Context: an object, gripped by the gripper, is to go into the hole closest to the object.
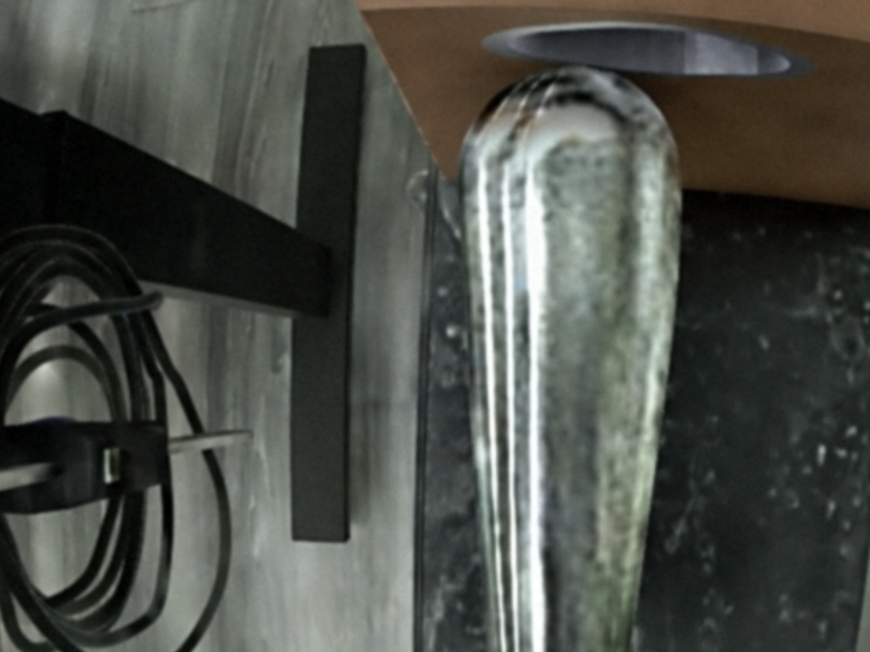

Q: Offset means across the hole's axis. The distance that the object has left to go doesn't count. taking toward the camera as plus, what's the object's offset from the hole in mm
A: -4 mm
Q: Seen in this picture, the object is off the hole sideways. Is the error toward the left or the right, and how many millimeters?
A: Toward the left, 8 mm
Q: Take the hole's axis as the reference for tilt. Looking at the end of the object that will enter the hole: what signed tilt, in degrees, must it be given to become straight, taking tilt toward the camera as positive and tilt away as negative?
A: 5°
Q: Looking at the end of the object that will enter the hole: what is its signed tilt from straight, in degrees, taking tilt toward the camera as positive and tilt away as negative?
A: -5°
